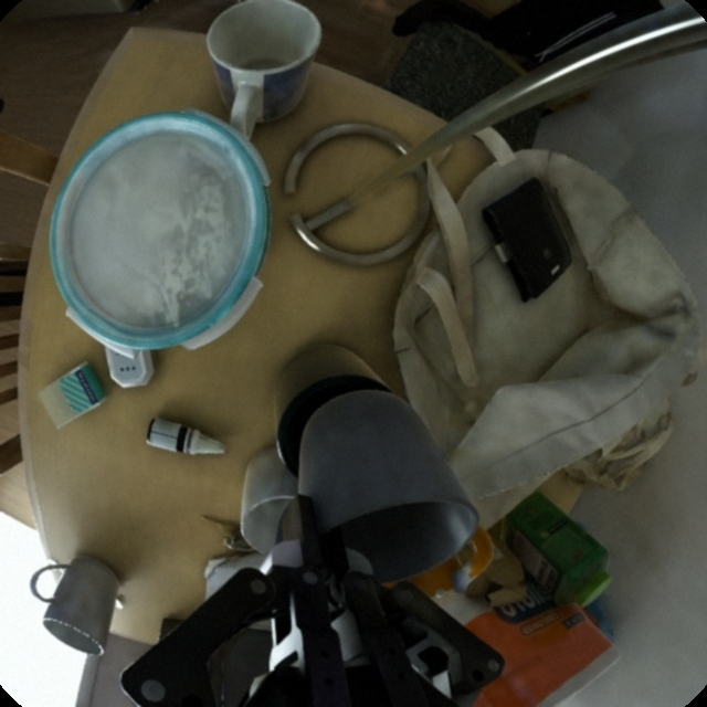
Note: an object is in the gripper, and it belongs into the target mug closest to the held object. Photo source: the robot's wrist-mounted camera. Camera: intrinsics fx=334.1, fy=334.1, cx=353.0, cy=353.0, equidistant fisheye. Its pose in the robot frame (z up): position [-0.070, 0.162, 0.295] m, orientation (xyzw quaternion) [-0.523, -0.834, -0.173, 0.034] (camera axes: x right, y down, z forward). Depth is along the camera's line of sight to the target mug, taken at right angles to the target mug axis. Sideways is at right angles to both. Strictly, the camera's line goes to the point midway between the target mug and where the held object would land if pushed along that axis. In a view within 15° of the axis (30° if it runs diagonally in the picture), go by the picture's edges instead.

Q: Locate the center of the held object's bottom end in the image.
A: [361, 436]
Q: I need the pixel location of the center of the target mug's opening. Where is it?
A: [344, 439]
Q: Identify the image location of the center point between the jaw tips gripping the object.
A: [307, 510]
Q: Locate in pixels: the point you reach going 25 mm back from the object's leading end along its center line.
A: [368, 464]
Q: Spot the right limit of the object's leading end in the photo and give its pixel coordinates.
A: [415, 415]
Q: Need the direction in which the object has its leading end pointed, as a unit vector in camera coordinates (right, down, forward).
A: [-0.17, -0.48, 0.86]
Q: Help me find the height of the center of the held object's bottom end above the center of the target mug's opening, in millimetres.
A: 20.3
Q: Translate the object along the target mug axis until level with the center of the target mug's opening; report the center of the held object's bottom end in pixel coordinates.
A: [353, 422]
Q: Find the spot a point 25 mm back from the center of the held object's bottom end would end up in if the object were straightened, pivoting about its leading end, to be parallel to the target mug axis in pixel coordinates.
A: [372, 456]
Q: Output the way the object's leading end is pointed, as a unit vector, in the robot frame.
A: [-0.24, -0.05, -0.97]
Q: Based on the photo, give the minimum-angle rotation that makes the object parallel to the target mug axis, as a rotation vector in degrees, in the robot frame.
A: [3, -14, 0]
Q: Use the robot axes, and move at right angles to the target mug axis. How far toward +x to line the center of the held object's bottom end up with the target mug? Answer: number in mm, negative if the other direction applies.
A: 14.0
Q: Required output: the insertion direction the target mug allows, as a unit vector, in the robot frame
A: [0.00, 0.00, -1.00]
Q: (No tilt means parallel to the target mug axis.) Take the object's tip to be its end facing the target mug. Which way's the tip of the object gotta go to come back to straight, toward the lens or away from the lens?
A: Away
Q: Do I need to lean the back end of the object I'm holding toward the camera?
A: Yes.
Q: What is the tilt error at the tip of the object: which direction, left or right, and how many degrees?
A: Right, 9°
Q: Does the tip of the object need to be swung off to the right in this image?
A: No.
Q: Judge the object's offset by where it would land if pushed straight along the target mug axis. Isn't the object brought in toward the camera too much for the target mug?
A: Yes
